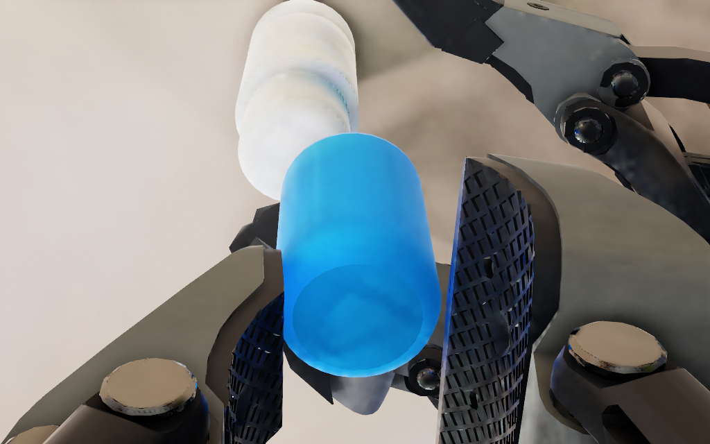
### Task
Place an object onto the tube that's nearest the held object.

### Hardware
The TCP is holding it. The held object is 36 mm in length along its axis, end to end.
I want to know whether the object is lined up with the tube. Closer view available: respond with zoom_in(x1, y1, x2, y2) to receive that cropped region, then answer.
zoom_in(120, 0, 540, 420)
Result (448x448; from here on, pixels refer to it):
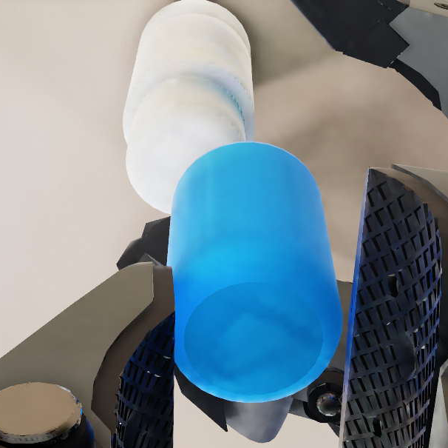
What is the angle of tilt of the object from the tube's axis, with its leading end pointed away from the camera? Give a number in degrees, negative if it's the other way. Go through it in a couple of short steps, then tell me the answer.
If it were straight, the object would be seen about 29° from end-on
It's seen about 28° from end-on
Its tail end leans 29 - 28 = 1° nearer to the camera, so its leading end points further from the camera
So: 1
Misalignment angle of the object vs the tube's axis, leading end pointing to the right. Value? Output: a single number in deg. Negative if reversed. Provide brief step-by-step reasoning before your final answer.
Leading end at (247, 209)
30 mm back along its center line: (252, 314)
If it were straight, that would be at (252, 317)
The difference has a component of 0.0 px to the left
At about 7.35 px/mm, that's 0.0 / 7.35 = 0.0 mm
Its tail end leans asin(0.0 / 30) = 0° that way
So: 0
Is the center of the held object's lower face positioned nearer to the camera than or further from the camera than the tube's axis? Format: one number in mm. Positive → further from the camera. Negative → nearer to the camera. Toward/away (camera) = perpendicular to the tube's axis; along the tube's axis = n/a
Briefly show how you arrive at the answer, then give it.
Leading end at (247, 209), tube at (186, 166)
Gap along the axis ≈ 16.6 mm
Pushed straight on, it lands at (244, 164)
Its miss has a component of 2.9 px nearer to the camera
Scale that way ≈ 5.01 px/mm
Offset = 2.9 / 5.01 = 0.6 mm
So: -0.6
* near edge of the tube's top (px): (186, 109)
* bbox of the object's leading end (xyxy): [172, 140, 321, 272]
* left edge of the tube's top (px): (124, 165)
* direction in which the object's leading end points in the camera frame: [-0.03, -0.50, 0.87]
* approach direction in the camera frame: [-0.03, -0.51, 0.86]
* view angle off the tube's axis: 27 deg
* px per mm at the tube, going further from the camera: 5.0
